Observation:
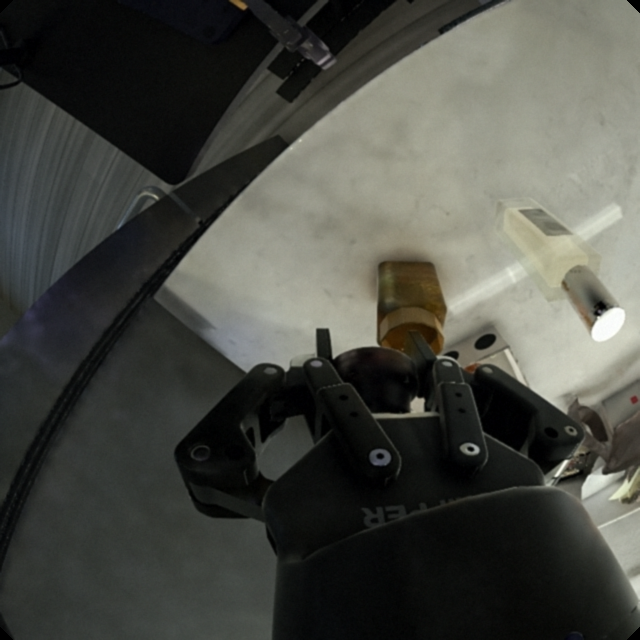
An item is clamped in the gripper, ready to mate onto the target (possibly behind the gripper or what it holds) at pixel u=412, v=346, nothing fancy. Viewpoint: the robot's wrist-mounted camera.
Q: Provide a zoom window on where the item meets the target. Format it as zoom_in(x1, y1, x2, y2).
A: zoom_in(270, 260, 500, 490)
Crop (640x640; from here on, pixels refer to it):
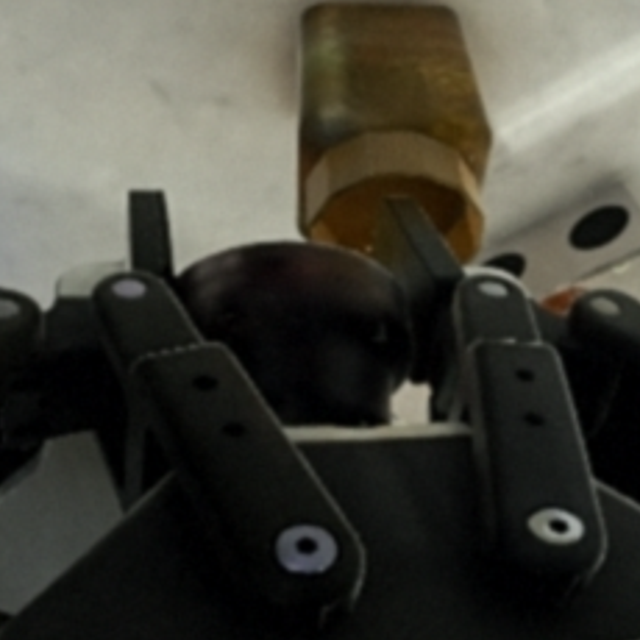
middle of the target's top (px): (396, 239)
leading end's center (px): (280, 310)
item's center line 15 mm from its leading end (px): (283, 379)
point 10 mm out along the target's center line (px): (400, 274)
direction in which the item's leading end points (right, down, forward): [0.07, -0.69, 0.72]
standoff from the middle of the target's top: 26.2 mm
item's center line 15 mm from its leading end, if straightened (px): (278, 376)

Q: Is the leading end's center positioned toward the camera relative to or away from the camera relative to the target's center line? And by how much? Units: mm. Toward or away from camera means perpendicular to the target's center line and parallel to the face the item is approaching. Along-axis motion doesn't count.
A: 10.1 mm toward

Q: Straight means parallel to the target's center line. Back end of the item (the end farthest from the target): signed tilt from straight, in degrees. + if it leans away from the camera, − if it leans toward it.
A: 4°

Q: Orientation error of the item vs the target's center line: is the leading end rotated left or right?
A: left
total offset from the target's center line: 25.8 mm
